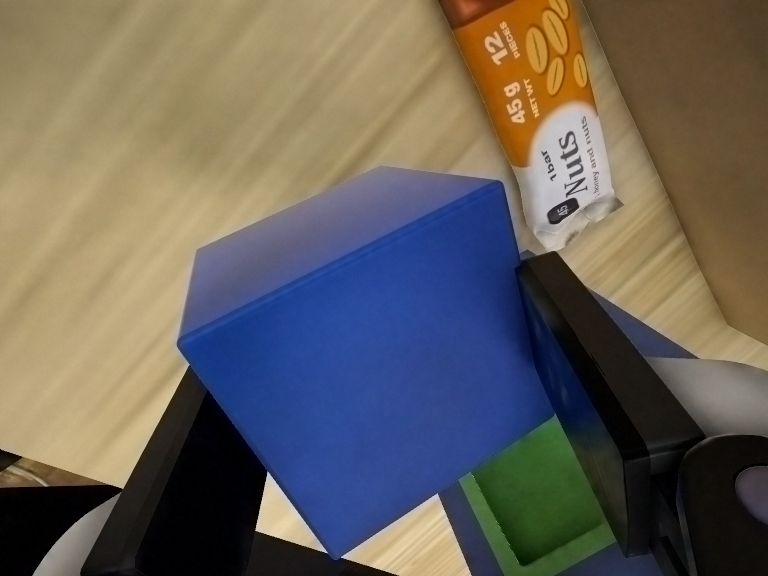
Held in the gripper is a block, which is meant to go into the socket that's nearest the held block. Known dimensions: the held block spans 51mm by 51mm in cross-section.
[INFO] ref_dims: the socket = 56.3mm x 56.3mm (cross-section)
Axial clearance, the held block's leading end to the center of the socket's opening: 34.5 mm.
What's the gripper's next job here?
Tilt the block's back end 4° left and 5° closer to the camera, pivoting on its leading end. Roll it 9° clockwise, as seen from its back end. Move the block 35.6 mm right and 5.2 mm farther from the camera. Then push it straight in.

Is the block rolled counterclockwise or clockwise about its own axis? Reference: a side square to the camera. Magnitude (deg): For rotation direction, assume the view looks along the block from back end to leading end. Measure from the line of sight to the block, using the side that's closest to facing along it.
counterclockwise, 7°

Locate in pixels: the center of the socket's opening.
(553, 422)

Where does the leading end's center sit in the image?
(400, 409)

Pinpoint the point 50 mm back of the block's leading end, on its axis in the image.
(316, 226)

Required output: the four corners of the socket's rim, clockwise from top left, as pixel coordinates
(434, 402), (574, 326), (733, 451), (521, 568)

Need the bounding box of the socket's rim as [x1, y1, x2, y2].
[434, 326, 733, 568]

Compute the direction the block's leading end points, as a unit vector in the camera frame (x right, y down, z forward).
[0.34, 0.83, 0.44]

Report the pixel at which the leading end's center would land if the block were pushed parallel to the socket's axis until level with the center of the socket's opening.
(445, 482)

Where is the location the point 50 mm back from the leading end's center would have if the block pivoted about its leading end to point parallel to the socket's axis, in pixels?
(297, 241)
